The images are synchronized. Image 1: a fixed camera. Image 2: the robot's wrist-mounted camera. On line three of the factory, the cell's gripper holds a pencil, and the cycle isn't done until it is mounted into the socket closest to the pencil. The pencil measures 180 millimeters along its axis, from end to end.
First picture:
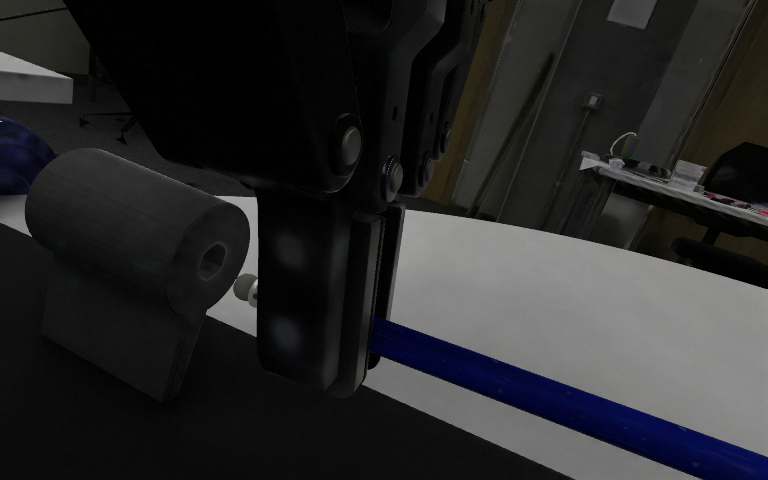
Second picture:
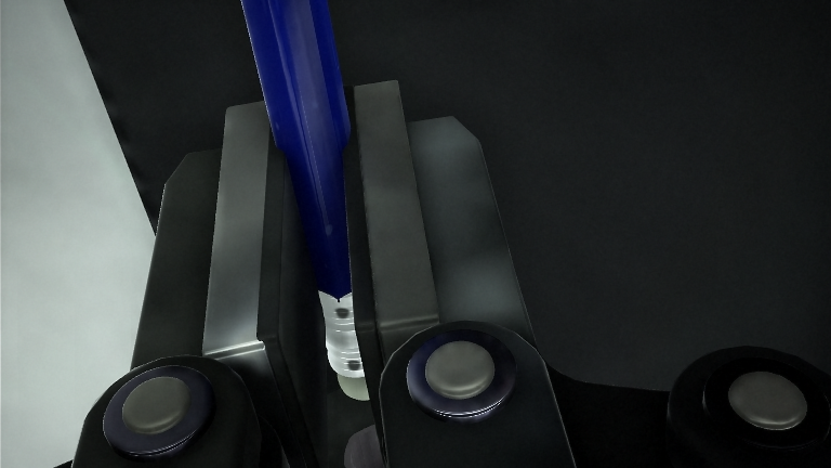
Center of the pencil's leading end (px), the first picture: (236, 283)

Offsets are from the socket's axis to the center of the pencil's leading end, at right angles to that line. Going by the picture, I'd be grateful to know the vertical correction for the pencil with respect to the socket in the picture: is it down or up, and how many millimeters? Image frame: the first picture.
Up, 2.3 mm

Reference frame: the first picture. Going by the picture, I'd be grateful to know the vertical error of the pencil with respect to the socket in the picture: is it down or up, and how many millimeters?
Down, 2.3 mm
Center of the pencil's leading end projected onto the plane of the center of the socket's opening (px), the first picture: (213, 272)

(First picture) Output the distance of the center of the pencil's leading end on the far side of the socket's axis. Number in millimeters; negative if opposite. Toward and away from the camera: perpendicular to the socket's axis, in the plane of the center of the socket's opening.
2.4
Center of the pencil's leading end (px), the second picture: (367, 390)
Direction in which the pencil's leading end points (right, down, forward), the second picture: [0.12, 0.80, 0.59]
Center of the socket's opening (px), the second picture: (384, 449)
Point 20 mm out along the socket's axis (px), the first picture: (288, 295)
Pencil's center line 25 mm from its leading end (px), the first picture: (335, 320)
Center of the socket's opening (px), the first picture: (212, 261)

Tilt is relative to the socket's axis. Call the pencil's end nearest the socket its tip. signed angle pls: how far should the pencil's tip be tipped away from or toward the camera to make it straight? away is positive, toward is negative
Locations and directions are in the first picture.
-3°
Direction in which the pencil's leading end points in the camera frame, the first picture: [-0.92, -0.28, 0.28]
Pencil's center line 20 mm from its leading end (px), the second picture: (339, 255)
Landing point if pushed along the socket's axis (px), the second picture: (376, 432)

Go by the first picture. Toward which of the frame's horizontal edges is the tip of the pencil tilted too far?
Toward the bottom edge

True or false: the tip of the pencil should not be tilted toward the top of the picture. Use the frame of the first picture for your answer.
False
